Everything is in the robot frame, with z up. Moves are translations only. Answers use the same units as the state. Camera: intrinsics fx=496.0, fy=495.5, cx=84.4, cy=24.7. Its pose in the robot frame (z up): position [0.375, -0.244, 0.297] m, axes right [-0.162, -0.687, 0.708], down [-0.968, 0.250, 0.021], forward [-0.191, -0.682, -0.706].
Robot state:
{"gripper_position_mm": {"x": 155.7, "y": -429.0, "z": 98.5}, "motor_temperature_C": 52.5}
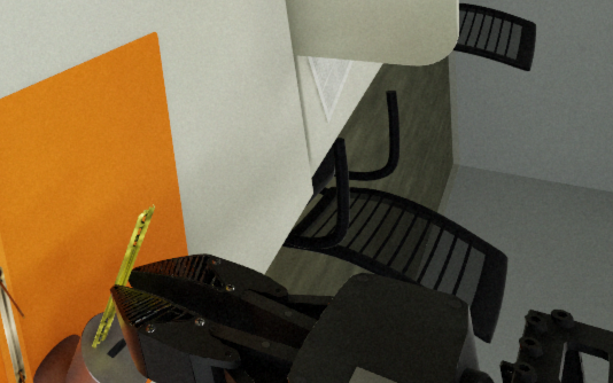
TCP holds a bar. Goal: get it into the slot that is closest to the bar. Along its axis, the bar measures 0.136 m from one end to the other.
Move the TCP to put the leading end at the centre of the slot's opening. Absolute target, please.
{"x": 150.1, "y": -436.5, "z": 107.5}
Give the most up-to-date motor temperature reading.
52.5 C
